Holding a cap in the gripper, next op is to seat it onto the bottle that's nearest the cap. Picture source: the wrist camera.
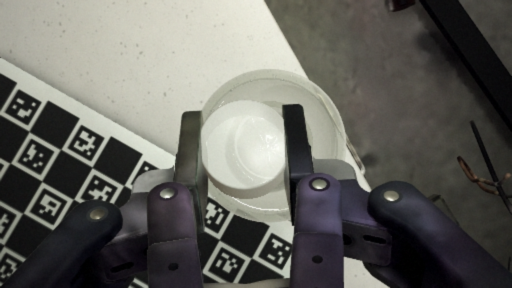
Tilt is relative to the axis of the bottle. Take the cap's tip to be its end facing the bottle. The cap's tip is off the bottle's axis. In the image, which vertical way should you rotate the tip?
Up
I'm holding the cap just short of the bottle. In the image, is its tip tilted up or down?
Down
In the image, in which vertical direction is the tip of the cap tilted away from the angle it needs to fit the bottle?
Down
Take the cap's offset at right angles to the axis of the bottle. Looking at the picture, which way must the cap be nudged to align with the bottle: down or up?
Up
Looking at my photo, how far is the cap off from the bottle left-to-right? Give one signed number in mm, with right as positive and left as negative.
-8 mm
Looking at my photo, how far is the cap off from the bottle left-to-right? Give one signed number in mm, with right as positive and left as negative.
-8 mm
